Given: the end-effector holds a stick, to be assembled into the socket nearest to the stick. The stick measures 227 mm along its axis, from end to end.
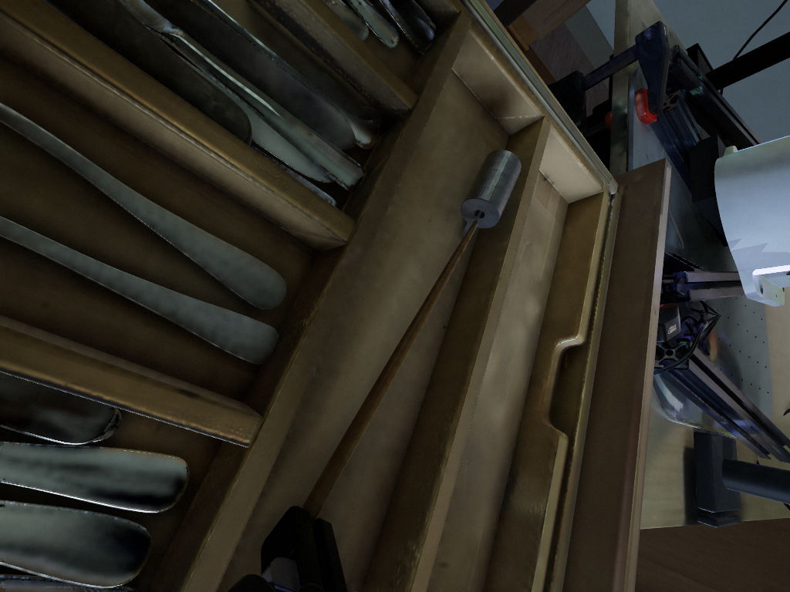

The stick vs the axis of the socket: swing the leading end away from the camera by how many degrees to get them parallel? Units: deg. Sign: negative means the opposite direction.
-1

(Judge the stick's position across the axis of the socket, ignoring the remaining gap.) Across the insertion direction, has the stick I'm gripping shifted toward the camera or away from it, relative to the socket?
It has shifted away from the camera.

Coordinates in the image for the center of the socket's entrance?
[479, 214]

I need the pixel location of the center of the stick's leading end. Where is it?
[476, 221]

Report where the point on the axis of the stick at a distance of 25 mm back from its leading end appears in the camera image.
[460, 249]

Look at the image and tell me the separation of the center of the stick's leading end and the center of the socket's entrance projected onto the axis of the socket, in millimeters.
3.3

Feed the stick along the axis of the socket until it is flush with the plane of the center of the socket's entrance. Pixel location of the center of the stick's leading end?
[478, 218]

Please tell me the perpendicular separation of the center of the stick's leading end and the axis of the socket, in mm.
3.8
